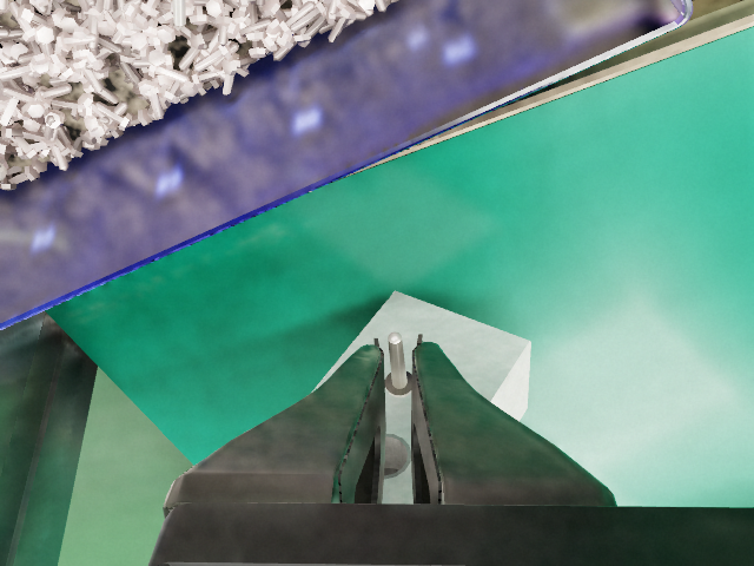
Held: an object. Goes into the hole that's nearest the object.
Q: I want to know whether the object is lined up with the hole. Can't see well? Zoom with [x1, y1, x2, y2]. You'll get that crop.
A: [260, 230, 500, 470]
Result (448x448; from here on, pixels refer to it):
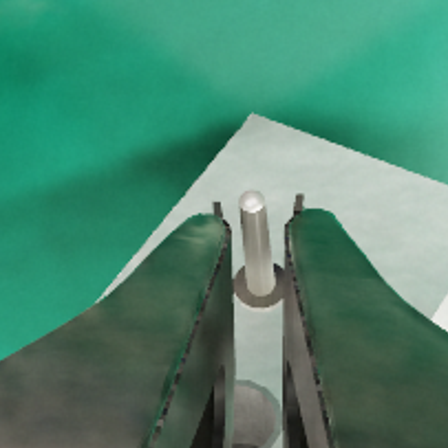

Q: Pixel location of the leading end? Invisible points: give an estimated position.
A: [262, 294]

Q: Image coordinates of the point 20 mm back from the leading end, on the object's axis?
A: [251, 194]

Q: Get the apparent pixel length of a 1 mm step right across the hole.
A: 8.6

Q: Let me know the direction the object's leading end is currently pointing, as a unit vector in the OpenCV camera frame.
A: [0.07, 0.59, 0.81]

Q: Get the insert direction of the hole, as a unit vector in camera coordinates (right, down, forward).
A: [0.08, 0.72, 0.69]

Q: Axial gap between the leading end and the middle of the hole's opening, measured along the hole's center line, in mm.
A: 22.5 mm

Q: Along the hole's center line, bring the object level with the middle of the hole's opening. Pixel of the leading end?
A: [274, 416]

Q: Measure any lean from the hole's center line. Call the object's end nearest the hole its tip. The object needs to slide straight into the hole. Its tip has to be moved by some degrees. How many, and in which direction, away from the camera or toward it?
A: 10 degrees, toward the camera.

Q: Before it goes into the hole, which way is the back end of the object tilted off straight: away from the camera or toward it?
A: The back end is tilted 10° toward the camera.

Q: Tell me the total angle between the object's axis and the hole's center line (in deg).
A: 10 degrees
